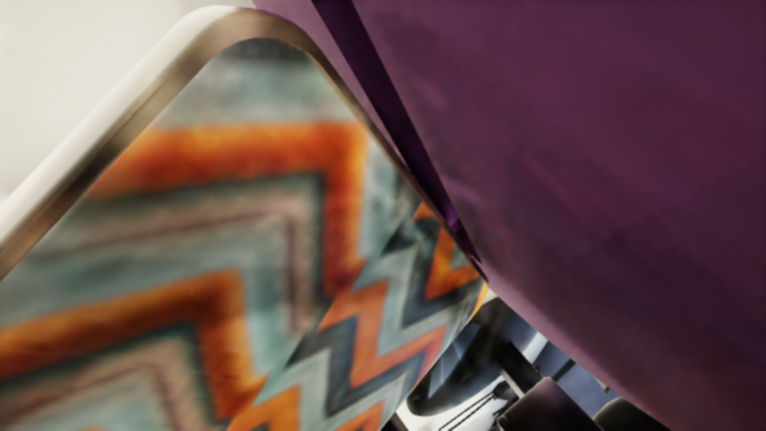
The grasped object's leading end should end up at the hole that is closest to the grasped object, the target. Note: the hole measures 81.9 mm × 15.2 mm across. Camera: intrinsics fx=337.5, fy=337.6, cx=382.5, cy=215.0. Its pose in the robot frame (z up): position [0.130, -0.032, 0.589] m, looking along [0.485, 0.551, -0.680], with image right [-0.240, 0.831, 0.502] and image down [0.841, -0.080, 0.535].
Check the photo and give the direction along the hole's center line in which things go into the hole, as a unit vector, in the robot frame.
[-0.71, 0.70, 0.00]
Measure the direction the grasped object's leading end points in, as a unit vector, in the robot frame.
[-0.76, 0.64, -0.12]
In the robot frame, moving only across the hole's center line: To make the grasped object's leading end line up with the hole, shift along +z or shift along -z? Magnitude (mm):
-z, 7.4 mm
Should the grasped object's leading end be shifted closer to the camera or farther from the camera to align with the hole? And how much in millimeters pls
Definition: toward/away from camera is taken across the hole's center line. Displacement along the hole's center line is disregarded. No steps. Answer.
Farther, 3.4 mm
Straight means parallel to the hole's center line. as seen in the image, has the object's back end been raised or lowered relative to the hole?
it's been lowered.
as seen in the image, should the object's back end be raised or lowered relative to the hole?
it should be raised.
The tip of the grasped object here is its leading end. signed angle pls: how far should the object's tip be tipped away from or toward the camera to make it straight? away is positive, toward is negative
-2°
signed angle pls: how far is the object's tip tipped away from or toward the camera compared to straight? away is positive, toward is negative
+2°
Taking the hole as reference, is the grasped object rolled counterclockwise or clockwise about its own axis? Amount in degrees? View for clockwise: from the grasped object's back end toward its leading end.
0°
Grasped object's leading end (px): [416, 195]
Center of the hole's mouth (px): [410, 150]
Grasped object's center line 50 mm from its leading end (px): [228, 415]
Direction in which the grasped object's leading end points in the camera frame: [0.65, -0.76, 0.07]
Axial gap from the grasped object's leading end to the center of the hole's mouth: 5.3 mm
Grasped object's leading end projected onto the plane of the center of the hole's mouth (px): [438, 176]
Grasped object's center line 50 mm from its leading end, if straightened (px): [203, 382]
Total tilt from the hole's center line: 8°
